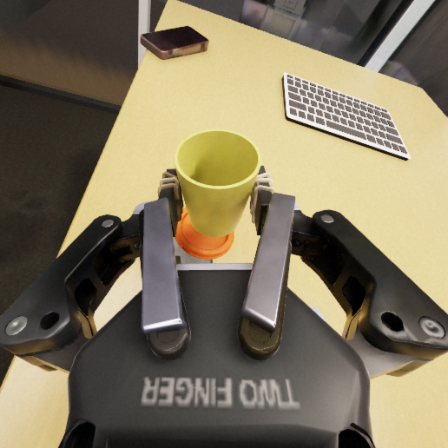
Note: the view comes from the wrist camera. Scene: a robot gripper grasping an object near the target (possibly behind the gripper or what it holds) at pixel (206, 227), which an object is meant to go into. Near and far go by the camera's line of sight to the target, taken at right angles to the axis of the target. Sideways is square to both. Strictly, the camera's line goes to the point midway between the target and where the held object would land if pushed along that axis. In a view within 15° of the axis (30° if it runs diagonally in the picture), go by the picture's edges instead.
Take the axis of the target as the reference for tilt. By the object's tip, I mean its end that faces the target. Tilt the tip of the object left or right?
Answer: Left
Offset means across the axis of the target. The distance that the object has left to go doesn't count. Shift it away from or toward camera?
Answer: Away
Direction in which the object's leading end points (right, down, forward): [-0.01, 0.55, 0.84]
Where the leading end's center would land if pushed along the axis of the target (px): (205, 233)
